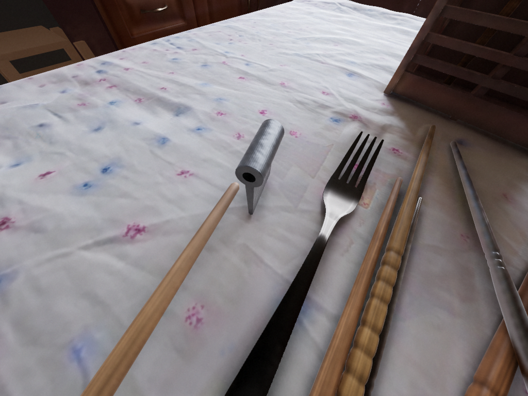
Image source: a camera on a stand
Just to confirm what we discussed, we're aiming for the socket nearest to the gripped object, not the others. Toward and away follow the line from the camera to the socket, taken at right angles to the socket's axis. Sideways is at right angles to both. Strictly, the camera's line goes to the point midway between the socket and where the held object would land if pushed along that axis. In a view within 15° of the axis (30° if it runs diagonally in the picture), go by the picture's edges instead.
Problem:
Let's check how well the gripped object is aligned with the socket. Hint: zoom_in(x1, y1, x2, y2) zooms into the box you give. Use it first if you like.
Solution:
zoom_in(160, 120, 290, 250)
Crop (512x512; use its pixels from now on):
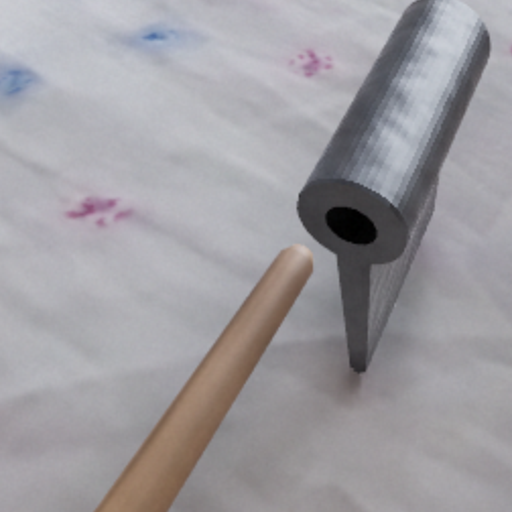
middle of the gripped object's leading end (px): (302, 252)
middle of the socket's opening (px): (351, 226)
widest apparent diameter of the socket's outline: 55 px
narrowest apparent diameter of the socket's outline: 32 px
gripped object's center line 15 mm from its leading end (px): (225, 369)
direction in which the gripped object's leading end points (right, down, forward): [0.39, -0.76, 0.52]

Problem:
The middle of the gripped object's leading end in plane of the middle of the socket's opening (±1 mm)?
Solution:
no
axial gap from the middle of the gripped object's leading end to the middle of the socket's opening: 8 mm
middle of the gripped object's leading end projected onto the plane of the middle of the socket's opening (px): (333, 193)

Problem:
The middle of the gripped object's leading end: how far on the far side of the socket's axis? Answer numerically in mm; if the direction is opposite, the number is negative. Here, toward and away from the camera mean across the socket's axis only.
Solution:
-4

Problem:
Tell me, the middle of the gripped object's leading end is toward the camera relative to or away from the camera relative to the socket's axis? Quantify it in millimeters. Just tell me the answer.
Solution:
toward, 4 mm

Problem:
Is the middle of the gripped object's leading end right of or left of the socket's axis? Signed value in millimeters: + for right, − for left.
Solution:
-3

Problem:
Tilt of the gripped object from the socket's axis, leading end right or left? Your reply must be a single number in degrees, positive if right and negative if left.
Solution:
4.4

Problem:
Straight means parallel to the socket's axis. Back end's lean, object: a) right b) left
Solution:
b
